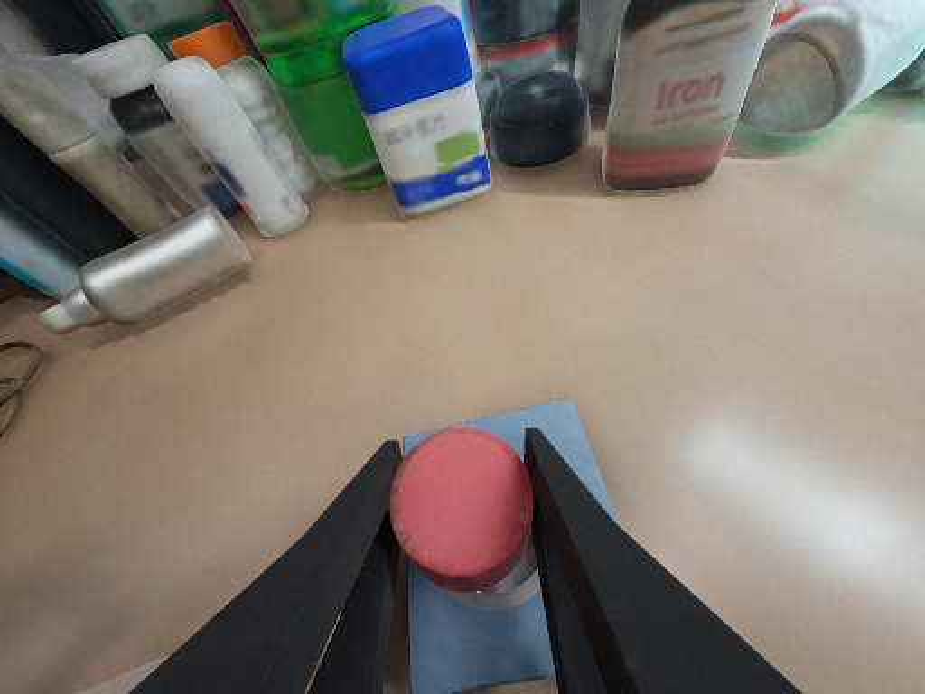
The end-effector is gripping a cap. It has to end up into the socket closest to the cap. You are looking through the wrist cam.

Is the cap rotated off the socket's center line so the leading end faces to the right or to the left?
Left

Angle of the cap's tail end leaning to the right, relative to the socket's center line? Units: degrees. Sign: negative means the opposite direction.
9

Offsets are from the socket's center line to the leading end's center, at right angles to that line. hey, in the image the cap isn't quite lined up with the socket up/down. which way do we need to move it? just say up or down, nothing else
up

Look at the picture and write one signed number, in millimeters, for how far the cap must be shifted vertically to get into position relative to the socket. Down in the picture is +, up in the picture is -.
-1.0 mm

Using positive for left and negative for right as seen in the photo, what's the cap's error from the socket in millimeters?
+3.2 mm

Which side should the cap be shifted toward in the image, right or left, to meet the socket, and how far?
Right, 3.2 mm

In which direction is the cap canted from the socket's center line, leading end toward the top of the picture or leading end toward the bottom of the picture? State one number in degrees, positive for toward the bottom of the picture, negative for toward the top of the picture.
4

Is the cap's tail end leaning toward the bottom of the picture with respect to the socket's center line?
No

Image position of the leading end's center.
x=465, y=514

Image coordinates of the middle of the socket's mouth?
x=488, y=521

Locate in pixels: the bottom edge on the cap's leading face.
x=465, y=592

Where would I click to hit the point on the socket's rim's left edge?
x=432, y=524

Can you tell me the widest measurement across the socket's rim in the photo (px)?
131 px

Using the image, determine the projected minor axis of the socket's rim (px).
116 px

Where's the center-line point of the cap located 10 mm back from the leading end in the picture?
x=462, y=501

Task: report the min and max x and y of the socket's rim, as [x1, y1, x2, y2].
[432, 463, 549, 593]

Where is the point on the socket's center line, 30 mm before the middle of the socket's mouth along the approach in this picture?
x=465, y=495

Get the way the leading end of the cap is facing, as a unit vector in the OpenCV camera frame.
[0.08, 0.66, 0.75]

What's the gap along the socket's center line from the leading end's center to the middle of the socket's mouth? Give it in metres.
Unclear from nearly end-on: probably 0.0070 to 0.0190 m. A look from the side would settle it.

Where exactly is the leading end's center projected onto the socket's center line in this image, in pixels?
x=478, y=509

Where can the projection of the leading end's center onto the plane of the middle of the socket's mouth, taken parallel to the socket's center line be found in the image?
x=477, y=526
